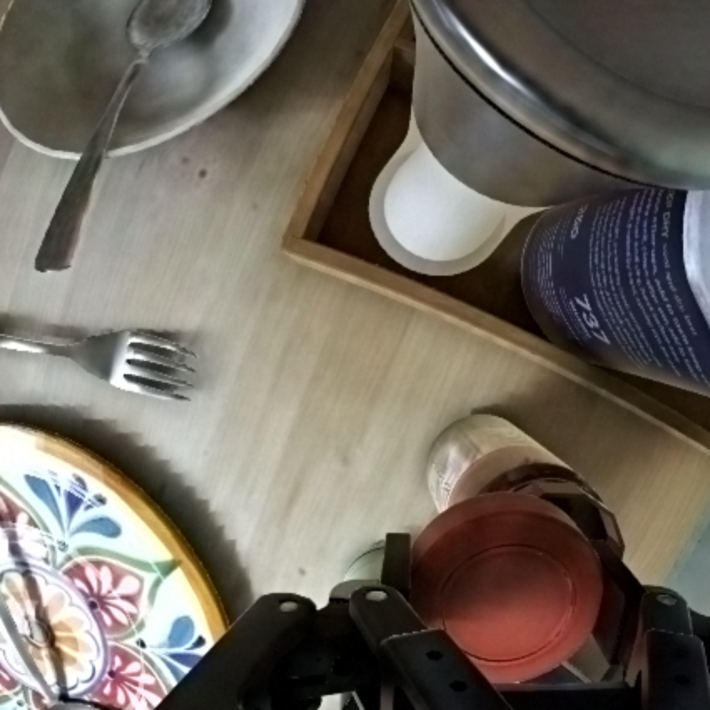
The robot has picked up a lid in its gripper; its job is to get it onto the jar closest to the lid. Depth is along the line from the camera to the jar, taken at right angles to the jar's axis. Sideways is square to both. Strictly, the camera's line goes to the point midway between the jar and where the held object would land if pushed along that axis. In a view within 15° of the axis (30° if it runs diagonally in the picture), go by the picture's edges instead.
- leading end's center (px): (498, 580)
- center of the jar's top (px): (555, 565)
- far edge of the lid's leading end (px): (539, 643)
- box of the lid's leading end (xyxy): [403, 491, 588, 656]
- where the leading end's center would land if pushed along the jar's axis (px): (491, 566)
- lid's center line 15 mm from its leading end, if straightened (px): (511, 607)
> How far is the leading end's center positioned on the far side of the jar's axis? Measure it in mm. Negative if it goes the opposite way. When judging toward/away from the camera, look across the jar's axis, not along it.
-12.1
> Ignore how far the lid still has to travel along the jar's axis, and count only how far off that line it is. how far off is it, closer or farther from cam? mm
closer, 12.1 mm
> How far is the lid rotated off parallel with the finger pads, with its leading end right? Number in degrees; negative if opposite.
-1
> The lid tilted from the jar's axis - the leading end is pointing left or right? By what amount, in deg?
right, 4°
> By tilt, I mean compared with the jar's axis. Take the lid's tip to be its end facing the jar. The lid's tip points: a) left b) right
b
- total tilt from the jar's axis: 5°
